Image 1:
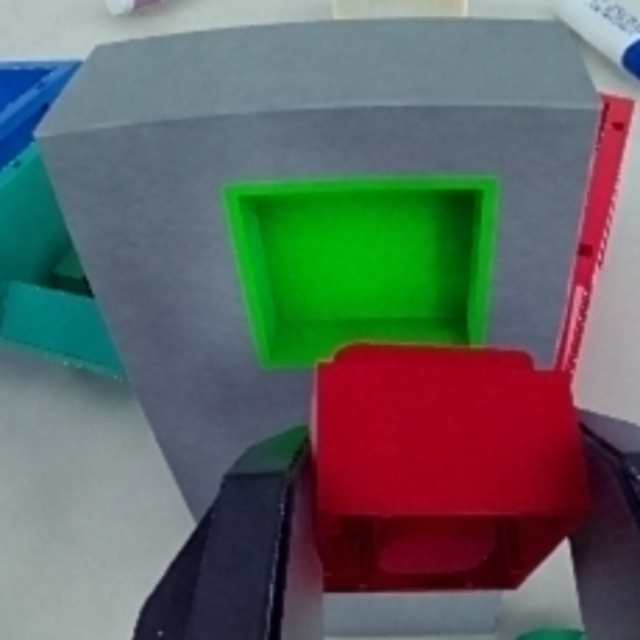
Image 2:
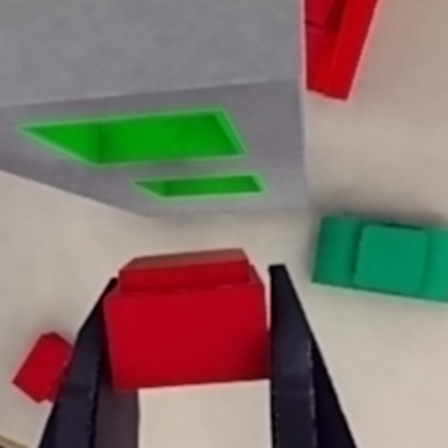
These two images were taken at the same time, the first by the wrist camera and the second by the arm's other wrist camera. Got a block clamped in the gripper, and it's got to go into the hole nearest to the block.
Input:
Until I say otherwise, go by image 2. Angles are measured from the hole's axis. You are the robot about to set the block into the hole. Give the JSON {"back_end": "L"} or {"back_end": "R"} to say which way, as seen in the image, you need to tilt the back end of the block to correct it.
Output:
{"back_end": "L"}
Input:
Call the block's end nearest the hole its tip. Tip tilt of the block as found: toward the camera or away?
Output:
As found, the tip is tilted 7.8° toward the camera.
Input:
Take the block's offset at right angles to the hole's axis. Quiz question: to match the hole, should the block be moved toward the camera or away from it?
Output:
Away from it
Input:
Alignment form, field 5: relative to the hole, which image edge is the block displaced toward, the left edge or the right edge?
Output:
Right edge
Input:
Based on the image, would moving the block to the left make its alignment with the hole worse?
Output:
No
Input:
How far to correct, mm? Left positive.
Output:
8.1 mm
